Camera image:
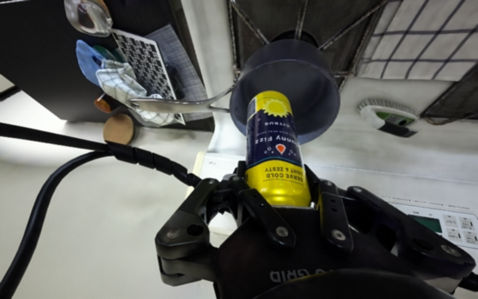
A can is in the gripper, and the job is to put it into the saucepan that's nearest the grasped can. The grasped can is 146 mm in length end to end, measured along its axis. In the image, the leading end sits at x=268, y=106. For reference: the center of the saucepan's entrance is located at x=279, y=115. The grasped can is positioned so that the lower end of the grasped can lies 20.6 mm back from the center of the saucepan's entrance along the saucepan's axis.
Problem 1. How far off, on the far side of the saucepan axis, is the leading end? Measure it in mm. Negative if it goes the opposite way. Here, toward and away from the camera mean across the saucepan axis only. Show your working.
Leading end at x=268, y=106, saucepan at x=279, y=115
Gap along the axis ≈ 20.6 mm
Pushed straight in, it lands at x=269, y=97
Its miss has a component of 17.1 px nearer to the camera
Scale that way ≈ 0.54 px/mm
Offset = 17.1 / 0.54 = 31.7 mm
So: -31.7
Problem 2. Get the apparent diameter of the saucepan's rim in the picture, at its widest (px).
107 px
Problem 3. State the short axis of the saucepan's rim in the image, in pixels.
83 px
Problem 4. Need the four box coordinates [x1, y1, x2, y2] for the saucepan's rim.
[230, 62, 337, 146]
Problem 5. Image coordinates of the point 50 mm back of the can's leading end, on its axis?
x=270, y=132
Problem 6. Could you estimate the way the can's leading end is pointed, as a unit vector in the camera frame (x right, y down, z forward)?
[0.06, -0.80, 0.60]
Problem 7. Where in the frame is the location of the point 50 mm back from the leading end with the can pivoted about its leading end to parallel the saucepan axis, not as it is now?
x=264, y=132
